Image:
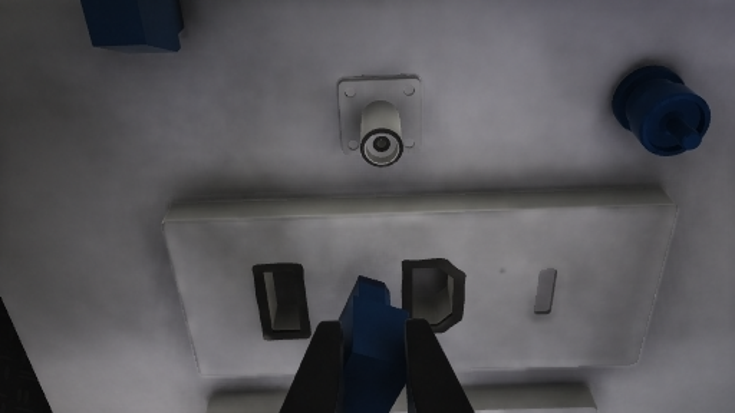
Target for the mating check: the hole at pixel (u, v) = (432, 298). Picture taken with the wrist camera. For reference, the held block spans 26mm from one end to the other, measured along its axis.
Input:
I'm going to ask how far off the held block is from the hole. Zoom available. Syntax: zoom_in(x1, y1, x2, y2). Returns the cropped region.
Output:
zoom_in(180, 123, 470, 413)
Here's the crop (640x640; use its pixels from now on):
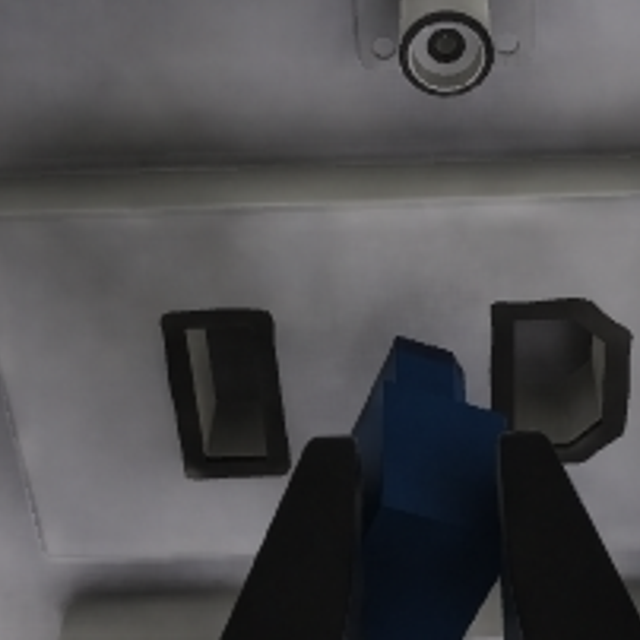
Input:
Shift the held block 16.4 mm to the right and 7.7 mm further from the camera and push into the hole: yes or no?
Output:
Yes. It's already straight, so go ahead.
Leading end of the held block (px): [404, 407]
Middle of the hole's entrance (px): [558, 386]
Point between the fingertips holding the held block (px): [413, 462]
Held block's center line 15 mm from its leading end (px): [405, 514]
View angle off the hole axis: 40.3°
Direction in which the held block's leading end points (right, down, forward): [-0.01, -0.52, 0.86]
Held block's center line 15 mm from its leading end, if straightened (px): [403, 515]
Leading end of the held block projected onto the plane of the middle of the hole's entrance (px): [405, 340]
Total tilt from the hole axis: 0.5°
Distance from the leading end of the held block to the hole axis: 18.1 mm
